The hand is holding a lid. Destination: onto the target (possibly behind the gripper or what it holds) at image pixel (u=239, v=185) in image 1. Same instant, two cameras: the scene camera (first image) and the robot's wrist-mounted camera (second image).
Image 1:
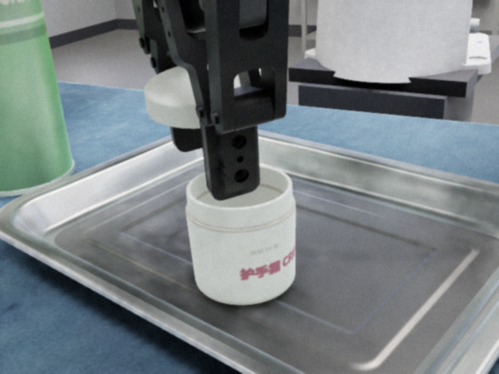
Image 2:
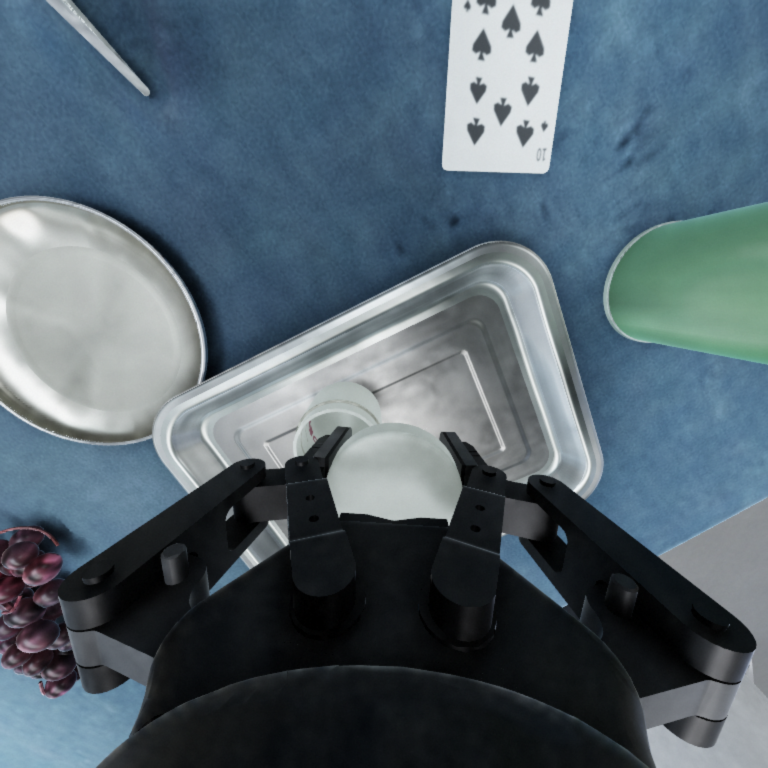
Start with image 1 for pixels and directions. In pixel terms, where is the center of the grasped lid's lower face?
(207, 102)
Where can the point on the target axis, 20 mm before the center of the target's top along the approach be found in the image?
(236, 141)
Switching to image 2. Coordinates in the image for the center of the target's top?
(337, 450)
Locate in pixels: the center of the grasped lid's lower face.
(393, 482)
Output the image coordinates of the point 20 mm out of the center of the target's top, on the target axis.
(332, 472)
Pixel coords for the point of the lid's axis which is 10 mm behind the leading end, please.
(393, 496)
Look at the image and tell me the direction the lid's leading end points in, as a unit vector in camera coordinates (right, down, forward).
[0.05, -0.23, 0.97]
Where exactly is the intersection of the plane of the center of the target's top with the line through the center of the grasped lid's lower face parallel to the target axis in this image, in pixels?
(390, 446)
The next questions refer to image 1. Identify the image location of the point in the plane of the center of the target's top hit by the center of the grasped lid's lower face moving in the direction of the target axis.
(213, 164)
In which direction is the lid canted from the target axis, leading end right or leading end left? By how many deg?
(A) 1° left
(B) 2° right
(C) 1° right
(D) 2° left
B
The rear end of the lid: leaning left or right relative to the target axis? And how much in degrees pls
2° left
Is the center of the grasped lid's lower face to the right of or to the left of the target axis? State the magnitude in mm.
11 mm left
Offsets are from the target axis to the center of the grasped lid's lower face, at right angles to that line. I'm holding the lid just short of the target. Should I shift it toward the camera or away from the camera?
I should shift it toward the camera.
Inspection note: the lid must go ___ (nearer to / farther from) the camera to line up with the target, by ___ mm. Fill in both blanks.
Nearer to, 24 mm
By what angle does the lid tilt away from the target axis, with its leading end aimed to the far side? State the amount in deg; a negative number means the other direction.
6
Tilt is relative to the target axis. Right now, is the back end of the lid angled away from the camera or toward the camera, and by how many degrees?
Toward the camera, 6 degrees
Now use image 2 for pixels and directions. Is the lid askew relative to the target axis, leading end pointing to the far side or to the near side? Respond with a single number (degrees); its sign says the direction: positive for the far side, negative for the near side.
4
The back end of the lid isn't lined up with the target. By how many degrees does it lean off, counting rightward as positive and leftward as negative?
-5°
